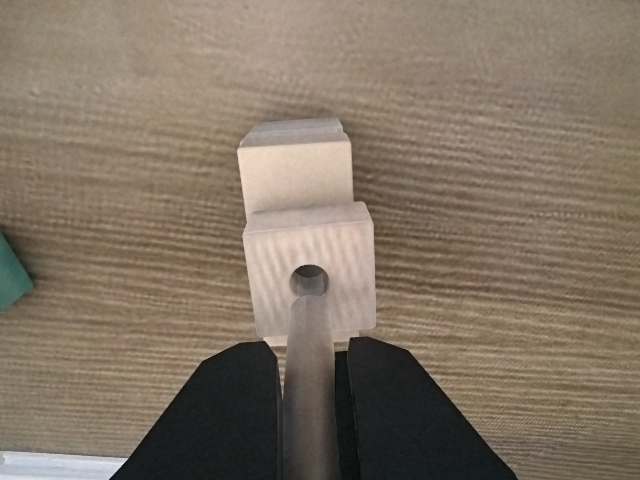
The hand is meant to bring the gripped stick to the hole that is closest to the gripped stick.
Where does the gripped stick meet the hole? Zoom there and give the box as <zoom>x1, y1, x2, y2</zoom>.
<zoom>200, 230, 400, 430</zoom>
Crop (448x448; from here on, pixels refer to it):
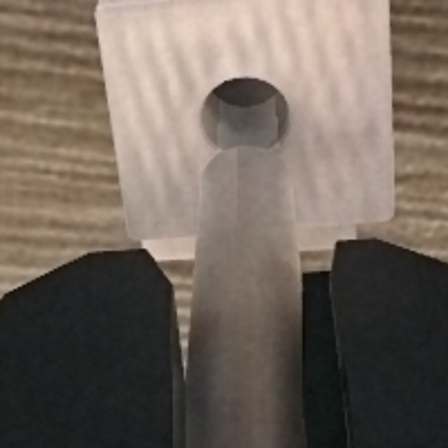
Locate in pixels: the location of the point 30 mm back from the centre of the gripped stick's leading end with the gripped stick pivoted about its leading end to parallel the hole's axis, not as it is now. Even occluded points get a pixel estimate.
(247, 399)
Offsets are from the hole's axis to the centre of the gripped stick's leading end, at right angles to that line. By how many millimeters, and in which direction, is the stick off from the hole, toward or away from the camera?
2.4 mm away from the camera
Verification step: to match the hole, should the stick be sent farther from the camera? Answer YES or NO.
NO
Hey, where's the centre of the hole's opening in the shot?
(245, 120)
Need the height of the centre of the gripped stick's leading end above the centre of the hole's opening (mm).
9.2 mm
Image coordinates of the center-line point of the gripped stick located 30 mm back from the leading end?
(248, 400)
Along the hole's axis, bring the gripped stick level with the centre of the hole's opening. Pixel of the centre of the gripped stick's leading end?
(246, 140)
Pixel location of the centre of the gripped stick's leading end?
(246, 184)
